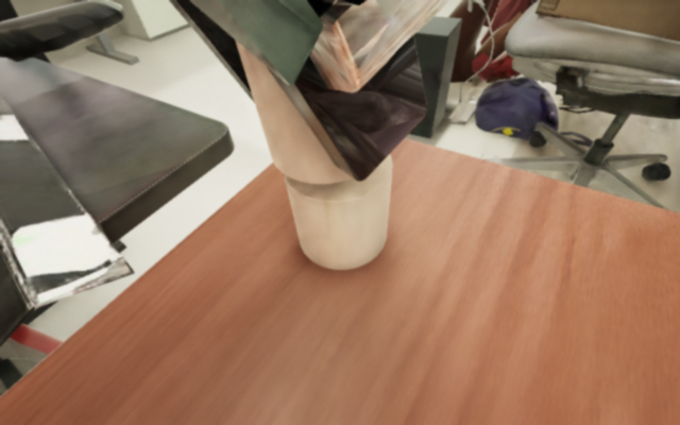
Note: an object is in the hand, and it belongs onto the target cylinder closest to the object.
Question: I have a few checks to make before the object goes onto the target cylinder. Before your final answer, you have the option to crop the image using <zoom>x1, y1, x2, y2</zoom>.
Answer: <zoom>200, 50, 430, 280</zoom>
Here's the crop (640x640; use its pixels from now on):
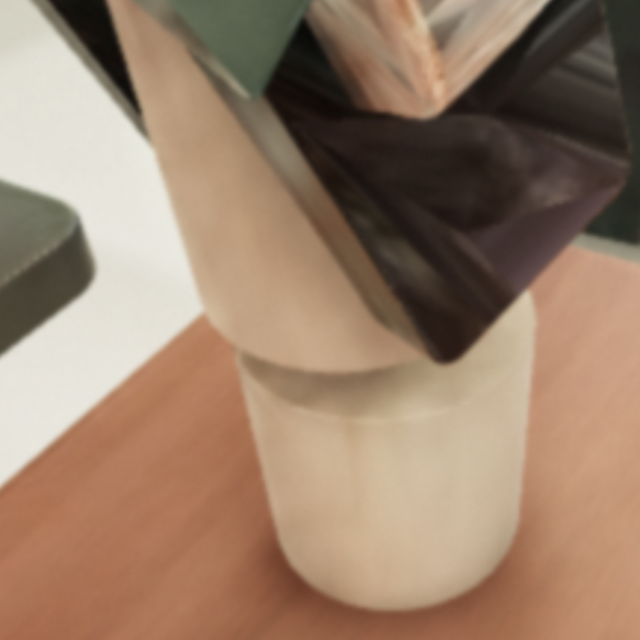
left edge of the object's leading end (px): (199, 284)
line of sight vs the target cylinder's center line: 52 degrees
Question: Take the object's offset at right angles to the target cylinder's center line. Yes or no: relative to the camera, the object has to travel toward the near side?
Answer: Yes
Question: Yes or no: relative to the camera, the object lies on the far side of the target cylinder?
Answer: Yes
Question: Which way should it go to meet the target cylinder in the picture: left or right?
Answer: Right
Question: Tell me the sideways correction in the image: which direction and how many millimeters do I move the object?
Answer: Right, 2 mm
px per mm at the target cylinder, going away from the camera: 6.6
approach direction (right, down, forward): [0.07, 0.68, 0.73]
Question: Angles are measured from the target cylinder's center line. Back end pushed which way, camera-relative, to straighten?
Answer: Away from the camera.
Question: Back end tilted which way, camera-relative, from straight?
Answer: Toward the camera.
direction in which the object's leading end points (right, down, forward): [0.09, 0.64, 0.76]
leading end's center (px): (354, 265)
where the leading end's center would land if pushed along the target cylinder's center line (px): (359, 302)
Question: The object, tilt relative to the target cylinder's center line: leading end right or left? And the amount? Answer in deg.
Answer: right, 1 degree
